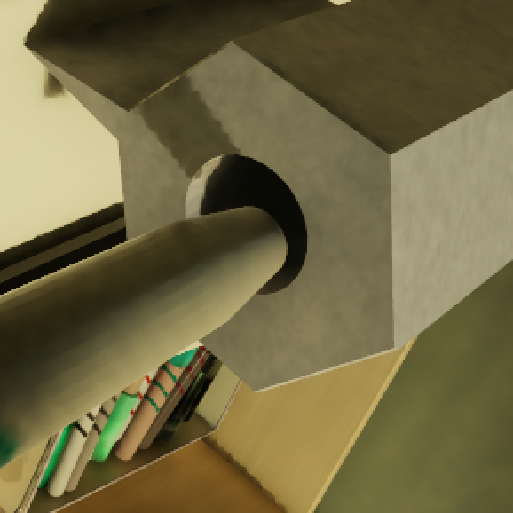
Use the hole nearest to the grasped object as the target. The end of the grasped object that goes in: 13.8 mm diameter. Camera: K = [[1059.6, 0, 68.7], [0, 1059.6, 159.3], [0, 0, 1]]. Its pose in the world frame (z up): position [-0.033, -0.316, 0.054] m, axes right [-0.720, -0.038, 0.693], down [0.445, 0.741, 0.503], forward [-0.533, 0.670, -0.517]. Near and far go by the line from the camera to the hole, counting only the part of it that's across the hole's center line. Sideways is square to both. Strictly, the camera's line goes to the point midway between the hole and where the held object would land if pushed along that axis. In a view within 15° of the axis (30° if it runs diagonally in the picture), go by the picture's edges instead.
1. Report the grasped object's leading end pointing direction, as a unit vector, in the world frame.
[-0.98, 0.22, 0.02]
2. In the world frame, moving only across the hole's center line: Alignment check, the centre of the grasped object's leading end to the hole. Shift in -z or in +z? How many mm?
-z, 3 mm
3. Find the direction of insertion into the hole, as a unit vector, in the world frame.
[-0.97, 0.23, 0.00]
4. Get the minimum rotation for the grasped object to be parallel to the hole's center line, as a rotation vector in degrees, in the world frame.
[0, -1, 0]
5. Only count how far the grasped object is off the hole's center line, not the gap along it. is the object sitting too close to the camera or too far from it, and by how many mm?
too close to the camera, 2 mm
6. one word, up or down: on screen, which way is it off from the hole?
down
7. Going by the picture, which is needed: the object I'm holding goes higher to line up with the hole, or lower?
higher
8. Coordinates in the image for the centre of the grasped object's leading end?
[257, 240]
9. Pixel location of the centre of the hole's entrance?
[243, 225]
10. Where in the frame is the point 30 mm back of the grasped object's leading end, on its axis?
[79, 335]
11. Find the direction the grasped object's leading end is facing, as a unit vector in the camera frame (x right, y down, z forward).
[0.70, -0.26, 0.66]
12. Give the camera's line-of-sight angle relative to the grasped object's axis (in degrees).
41°
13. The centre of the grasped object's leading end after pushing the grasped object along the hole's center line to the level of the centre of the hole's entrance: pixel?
[266, 235]
